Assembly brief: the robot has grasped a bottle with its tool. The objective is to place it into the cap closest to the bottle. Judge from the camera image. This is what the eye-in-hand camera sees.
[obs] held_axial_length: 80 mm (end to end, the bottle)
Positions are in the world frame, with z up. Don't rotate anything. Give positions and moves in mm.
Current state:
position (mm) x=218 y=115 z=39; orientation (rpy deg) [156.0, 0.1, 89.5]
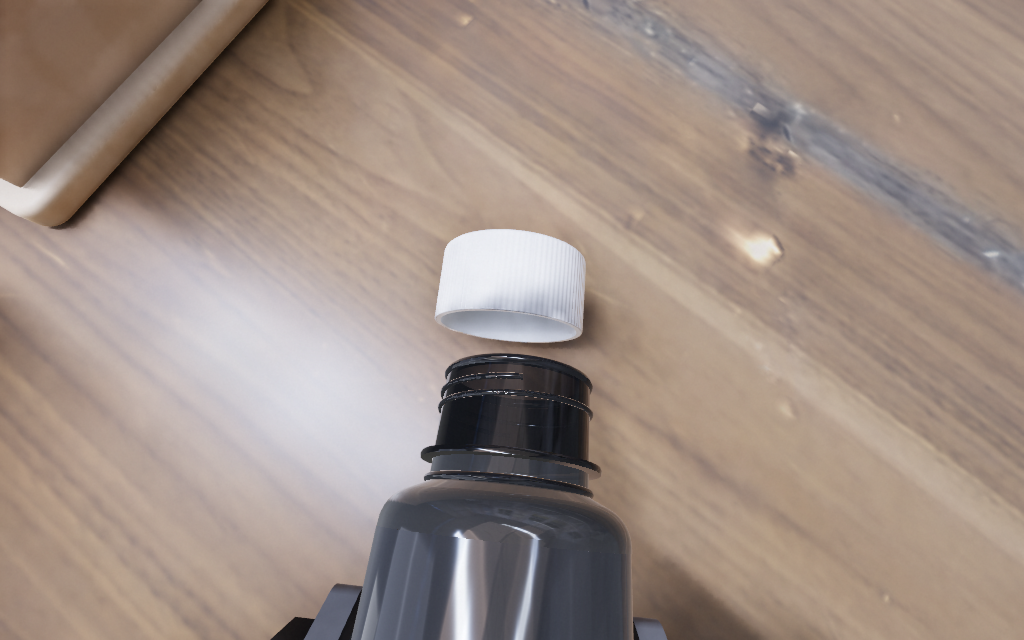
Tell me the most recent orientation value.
[156.0, 0.1, 89.5]
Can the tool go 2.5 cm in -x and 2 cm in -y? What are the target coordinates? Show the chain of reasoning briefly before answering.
Now at x=218 y=115 z=39
Move by x=-25 y=-20 z=0
x: 218 - 25 = 193
y: 115 - 20 = 95
z: 39 + 0 = 39
Final answer: x=193 y=95 z=39
